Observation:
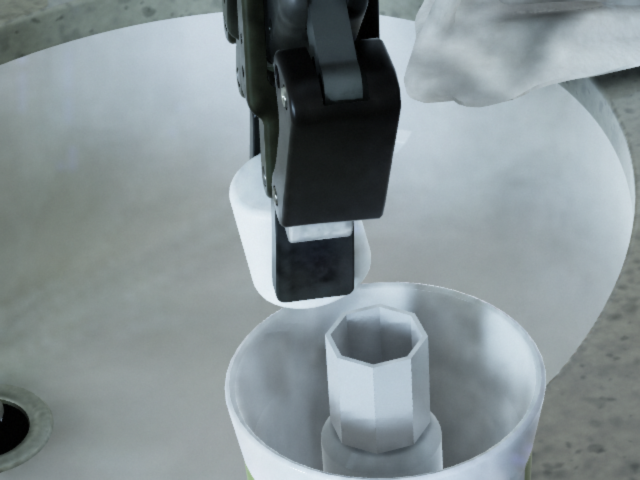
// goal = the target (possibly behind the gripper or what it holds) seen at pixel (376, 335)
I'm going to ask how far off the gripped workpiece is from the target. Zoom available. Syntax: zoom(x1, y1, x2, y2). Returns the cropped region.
zoom(80, 100, 460, 480)
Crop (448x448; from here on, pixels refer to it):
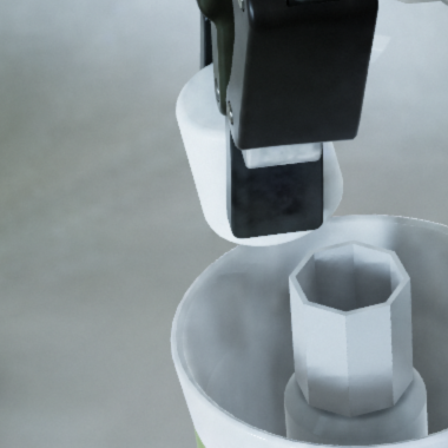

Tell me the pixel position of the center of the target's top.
(349, 277)

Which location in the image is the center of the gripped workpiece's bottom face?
(275, 202)

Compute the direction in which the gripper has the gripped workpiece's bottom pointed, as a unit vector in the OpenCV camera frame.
[0.21, 0.76, 0.61]

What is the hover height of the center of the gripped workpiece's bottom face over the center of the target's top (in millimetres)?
14.6 mm

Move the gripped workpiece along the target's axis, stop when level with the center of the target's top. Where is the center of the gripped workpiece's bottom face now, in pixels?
(278, 250)

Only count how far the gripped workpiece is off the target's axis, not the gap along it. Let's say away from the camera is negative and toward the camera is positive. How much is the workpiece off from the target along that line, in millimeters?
-12.0 mm

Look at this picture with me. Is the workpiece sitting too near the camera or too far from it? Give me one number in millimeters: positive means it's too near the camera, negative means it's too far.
-12.0 mm

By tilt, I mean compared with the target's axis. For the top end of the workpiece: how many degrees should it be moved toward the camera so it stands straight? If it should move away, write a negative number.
-2°
